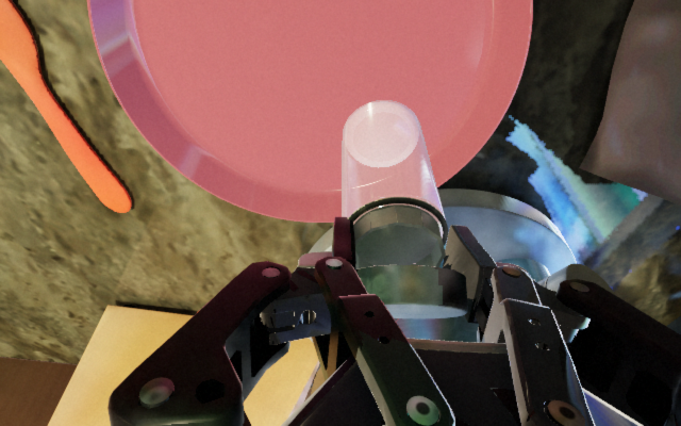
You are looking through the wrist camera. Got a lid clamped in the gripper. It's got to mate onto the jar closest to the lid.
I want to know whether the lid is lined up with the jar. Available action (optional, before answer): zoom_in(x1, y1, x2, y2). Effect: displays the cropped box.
zoom_in(280, 150, 500, 370)
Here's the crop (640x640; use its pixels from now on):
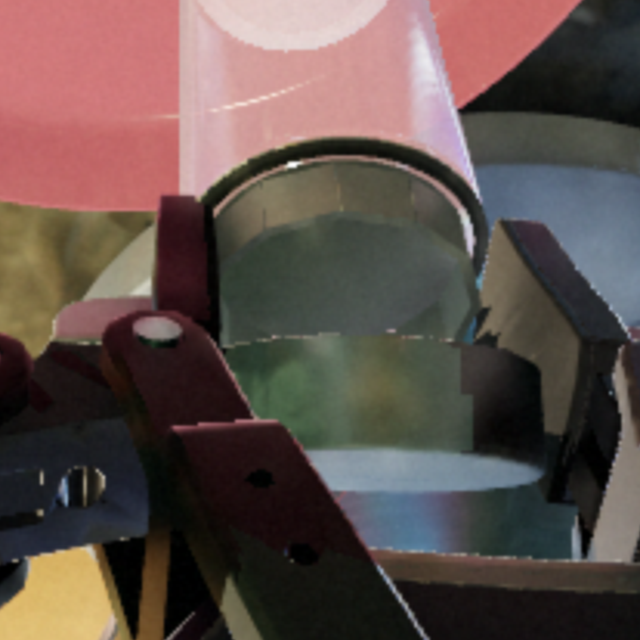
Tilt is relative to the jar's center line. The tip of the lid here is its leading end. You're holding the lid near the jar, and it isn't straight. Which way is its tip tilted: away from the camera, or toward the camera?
toward
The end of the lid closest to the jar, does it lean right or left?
It leans right.
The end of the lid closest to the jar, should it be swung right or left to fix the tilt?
It should be swung left.
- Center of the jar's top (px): (339, 311)
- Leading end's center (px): (362, 372)
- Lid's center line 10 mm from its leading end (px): (362, 452)
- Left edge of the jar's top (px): (201, 327)
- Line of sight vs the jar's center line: 49 degrees
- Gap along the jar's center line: 11 mm
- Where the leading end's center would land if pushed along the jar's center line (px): (353, 308)
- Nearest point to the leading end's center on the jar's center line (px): (347, 375)
